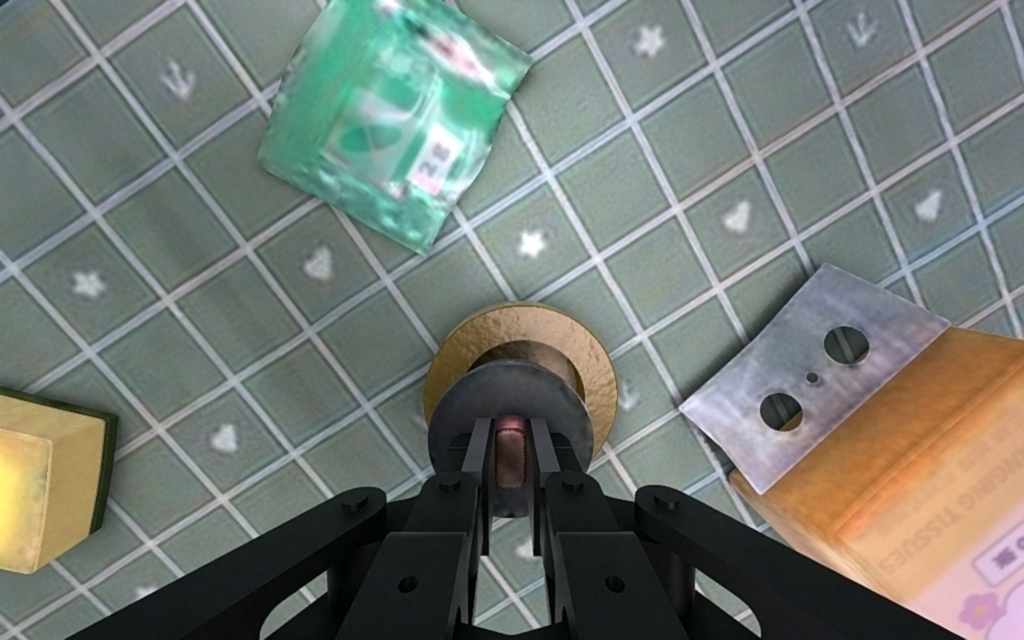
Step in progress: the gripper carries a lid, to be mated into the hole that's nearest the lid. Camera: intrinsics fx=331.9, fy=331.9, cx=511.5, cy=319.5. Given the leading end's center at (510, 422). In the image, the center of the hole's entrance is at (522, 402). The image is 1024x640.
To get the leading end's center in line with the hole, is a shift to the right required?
Yes
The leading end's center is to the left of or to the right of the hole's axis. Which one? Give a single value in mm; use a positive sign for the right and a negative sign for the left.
-6.7
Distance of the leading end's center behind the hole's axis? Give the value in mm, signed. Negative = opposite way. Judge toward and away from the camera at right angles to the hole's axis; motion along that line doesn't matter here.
-2.3
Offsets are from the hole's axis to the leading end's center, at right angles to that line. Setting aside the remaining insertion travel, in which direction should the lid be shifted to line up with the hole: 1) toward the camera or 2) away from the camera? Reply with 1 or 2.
2
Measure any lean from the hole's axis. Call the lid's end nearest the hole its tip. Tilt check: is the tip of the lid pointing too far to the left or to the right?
right
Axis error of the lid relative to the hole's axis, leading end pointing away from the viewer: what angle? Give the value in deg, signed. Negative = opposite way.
-0.1
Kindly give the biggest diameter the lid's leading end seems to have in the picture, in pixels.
133
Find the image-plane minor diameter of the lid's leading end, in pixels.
124
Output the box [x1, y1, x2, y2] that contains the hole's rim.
[458, 340, 585, 460]
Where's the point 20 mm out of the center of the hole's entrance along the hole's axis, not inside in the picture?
(526, 420)
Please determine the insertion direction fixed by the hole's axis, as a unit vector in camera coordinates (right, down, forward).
[-0.06, -0.15, 0.99]
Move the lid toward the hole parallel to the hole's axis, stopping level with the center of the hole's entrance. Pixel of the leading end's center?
(508, 400)
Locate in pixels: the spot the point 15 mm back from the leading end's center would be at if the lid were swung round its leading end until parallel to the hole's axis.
(513, 441)
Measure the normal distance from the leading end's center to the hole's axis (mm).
7.1
